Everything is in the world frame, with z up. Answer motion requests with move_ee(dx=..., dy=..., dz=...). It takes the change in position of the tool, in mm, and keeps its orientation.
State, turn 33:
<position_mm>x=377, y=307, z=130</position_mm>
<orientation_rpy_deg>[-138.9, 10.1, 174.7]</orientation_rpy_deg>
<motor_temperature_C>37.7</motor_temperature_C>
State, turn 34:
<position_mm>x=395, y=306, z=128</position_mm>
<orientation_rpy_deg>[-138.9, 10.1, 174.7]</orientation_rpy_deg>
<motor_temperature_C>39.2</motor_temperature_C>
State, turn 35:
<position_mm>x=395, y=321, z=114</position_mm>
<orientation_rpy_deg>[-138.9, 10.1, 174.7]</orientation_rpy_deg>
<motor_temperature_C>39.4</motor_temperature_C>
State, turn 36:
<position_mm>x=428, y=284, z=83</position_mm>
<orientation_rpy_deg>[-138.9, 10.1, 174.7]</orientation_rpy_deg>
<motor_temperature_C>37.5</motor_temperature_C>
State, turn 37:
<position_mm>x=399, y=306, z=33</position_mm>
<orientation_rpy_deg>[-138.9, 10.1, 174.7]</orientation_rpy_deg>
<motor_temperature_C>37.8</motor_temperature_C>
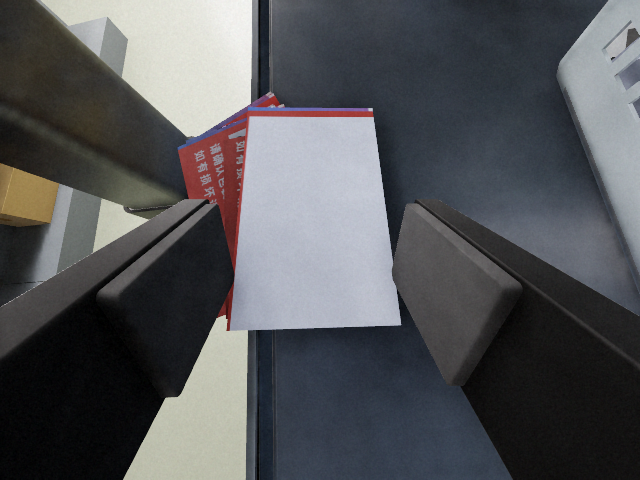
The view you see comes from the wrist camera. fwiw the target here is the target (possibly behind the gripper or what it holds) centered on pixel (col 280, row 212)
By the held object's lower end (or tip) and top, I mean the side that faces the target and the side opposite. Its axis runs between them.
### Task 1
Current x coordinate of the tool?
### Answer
399 mm

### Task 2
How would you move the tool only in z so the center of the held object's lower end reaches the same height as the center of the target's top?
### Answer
move_ee(dx=0, dy=0, dz=-12)

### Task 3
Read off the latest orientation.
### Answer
[-138.9, 10.1, 174.7]

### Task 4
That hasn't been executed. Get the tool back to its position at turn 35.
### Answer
move_ee(dx=-4, dy=15, dz=81)
